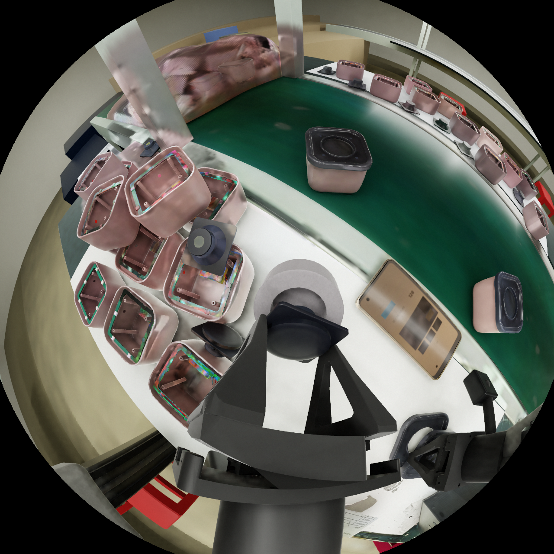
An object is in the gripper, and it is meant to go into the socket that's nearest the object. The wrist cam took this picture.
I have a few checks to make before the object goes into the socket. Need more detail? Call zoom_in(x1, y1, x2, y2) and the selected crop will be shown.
zoom_in(260, 260, 370, 370)
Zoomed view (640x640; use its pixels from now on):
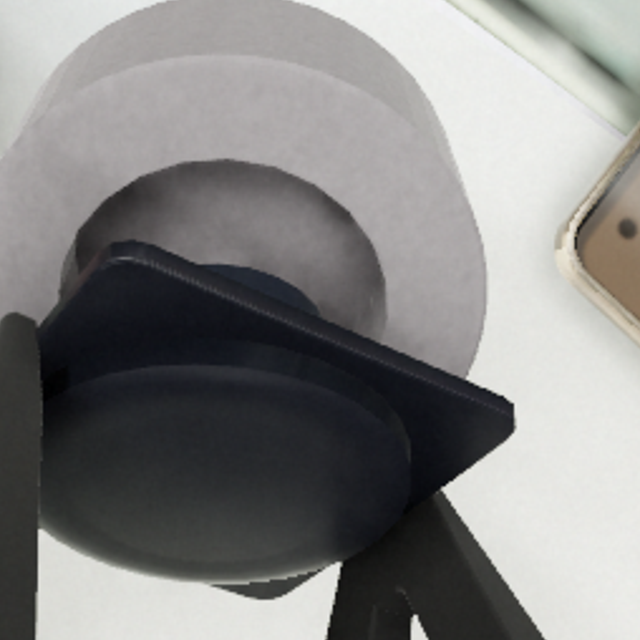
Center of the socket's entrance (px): [221, 311]
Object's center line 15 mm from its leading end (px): [211, 429]
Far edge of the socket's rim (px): [208, 444]
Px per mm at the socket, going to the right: 7.6
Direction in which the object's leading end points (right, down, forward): [0.11, -0.62, 0.77]
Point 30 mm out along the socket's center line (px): [208, 447]
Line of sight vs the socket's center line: 30 degrees
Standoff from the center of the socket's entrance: 5.8 mm
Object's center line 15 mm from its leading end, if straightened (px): [210, 400]
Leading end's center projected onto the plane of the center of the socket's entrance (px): [219, 311]
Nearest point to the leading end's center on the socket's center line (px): [219, 334]
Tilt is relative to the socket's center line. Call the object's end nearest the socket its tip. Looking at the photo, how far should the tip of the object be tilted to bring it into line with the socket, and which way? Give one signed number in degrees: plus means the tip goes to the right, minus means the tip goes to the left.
2°
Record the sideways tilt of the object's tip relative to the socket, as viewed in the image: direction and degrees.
Left, 2°
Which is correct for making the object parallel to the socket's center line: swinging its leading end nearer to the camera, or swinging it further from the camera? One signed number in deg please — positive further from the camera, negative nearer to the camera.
+19
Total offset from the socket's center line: 0.3 mm
